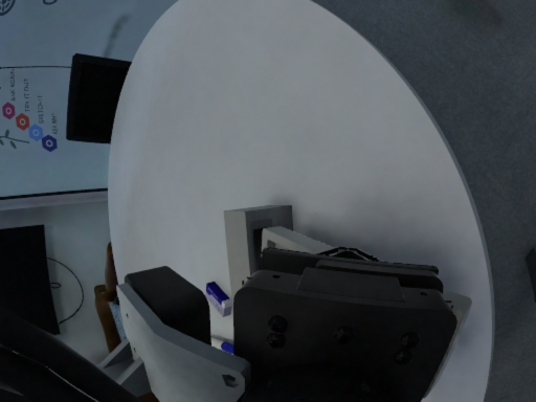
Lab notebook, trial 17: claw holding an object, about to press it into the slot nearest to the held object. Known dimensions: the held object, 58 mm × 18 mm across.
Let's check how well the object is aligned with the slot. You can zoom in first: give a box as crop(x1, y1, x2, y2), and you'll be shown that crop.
crop(200, 80, 520, 400)
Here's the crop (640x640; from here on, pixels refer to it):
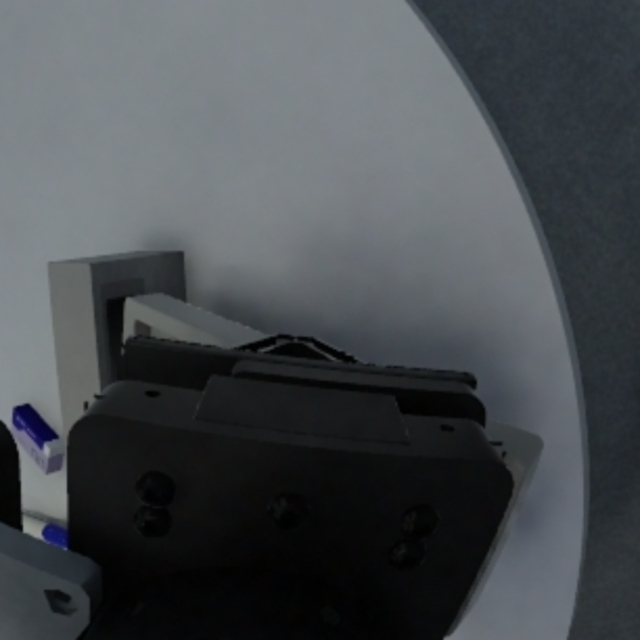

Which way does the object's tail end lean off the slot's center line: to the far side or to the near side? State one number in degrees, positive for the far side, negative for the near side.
-3.3

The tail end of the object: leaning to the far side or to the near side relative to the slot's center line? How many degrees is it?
3.3° to the near side

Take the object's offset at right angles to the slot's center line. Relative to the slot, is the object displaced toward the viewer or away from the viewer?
Toward the viewer

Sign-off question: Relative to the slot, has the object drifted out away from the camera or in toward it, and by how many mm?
In toward the camera, 3.1 mm

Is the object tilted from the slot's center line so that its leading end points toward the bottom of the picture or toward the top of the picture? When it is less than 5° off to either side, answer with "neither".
up
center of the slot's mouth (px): [128, 362]
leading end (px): [138, 358]
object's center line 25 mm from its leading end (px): [174, 379]
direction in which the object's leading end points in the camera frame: [-0.56, -0.17, 0.81]
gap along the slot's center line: 8.8 mm
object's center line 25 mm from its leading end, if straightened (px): [180, 367]
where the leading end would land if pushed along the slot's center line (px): [124, 355]
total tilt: 12.3°
